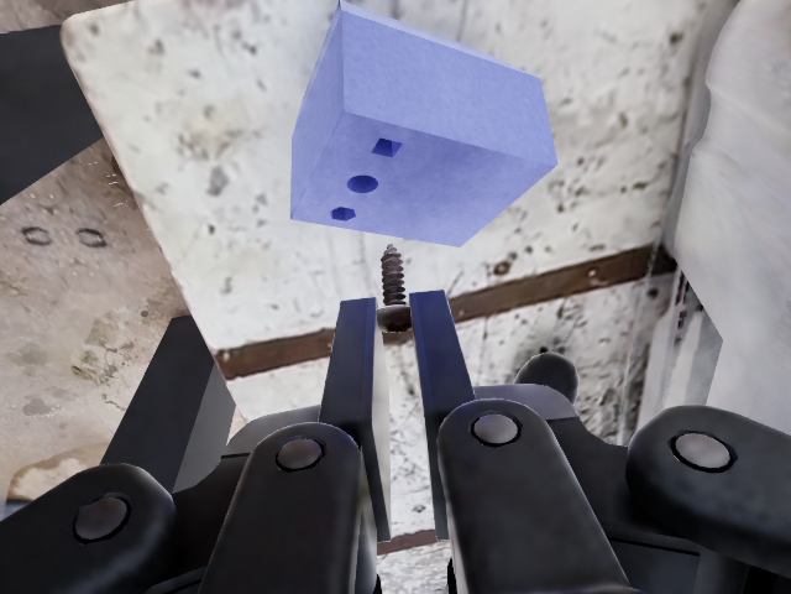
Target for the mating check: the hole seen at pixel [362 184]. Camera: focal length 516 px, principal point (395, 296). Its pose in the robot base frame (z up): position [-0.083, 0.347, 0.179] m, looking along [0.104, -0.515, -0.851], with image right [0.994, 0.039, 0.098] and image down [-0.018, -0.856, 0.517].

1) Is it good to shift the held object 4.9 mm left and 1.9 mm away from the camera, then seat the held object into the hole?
Yes. It's already straight, so go ahead.
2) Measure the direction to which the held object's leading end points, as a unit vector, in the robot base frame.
[0.00, 0.59, -0.80]
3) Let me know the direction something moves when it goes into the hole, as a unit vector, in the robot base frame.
[0.00, 0.60, -0.80]
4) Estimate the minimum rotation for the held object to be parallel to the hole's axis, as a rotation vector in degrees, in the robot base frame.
[1, 0, 0]
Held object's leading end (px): (390, 245)
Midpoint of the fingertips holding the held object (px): (398, 341)
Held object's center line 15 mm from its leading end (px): (395, 318)
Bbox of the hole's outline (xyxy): [346, 175, 378, 193]
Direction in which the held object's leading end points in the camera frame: [-0.06, -0.92, 0.38]
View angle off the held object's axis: 62 degrees
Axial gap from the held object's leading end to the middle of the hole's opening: 15.3 mm
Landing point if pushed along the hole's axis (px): (386, 177)
